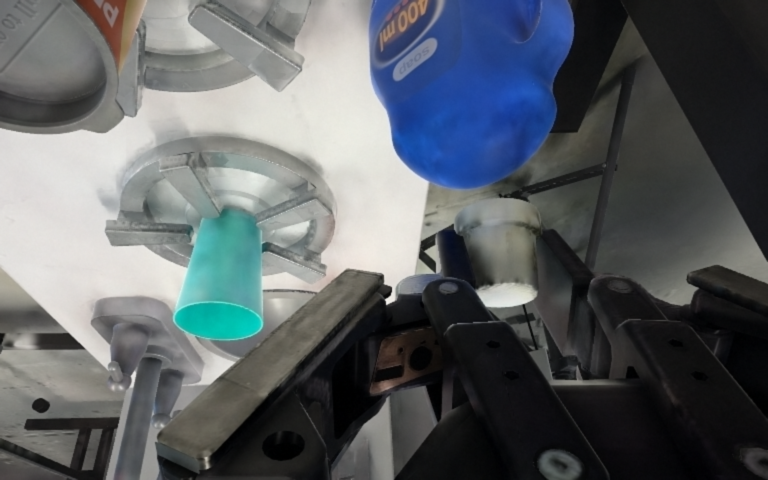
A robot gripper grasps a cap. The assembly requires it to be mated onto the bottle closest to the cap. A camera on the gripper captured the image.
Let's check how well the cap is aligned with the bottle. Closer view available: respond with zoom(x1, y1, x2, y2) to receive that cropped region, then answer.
zoom(400, 50, 620, 270)
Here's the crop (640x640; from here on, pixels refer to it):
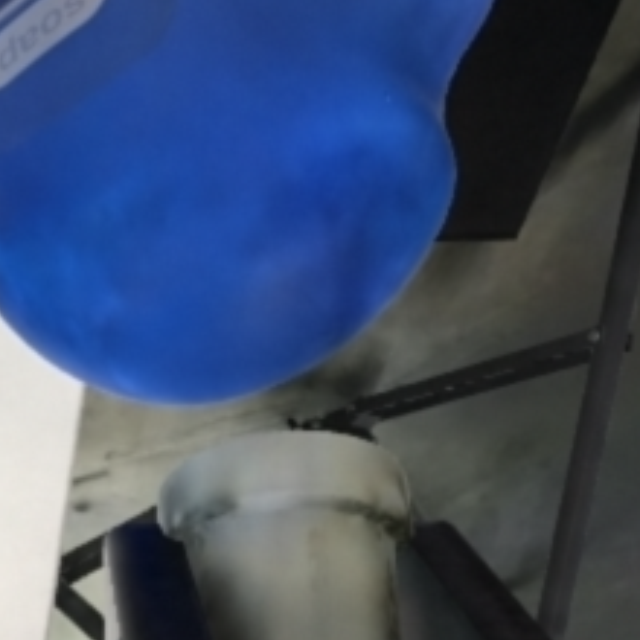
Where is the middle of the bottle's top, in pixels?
(254,346)
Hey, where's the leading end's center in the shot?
(279,492)
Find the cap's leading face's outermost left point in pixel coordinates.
(158,507)
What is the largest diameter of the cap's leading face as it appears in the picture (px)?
251 px
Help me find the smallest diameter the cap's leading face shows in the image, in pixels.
118 px
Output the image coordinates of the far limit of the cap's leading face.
(292,546)
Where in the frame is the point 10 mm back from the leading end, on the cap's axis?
(288,578)
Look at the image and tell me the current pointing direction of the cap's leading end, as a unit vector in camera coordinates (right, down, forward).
[0.01, -0.89, 0.45]
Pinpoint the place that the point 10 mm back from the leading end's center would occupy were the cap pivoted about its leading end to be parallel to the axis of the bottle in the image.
(296,571)
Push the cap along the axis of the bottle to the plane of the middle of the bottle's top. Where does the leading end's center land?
(255,376)
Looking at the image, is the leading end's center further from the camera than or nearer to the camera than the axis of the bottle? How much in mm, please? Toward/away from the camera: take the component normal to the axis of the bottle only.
Further, 4.9 mm
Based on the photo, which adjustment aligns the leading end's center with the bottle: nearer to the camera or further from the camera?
Nearer
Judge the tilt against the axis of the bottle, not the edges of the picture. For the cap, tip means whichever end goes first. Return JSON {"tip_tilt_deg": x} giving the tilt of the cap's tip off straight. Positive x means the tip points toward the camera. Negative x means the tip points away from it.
{"tip_tilt_deg": 6}
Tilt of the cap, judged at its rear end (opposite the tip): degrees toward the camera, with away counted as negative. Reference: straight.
-6°
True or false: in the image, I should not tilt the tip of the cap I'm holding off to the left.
False
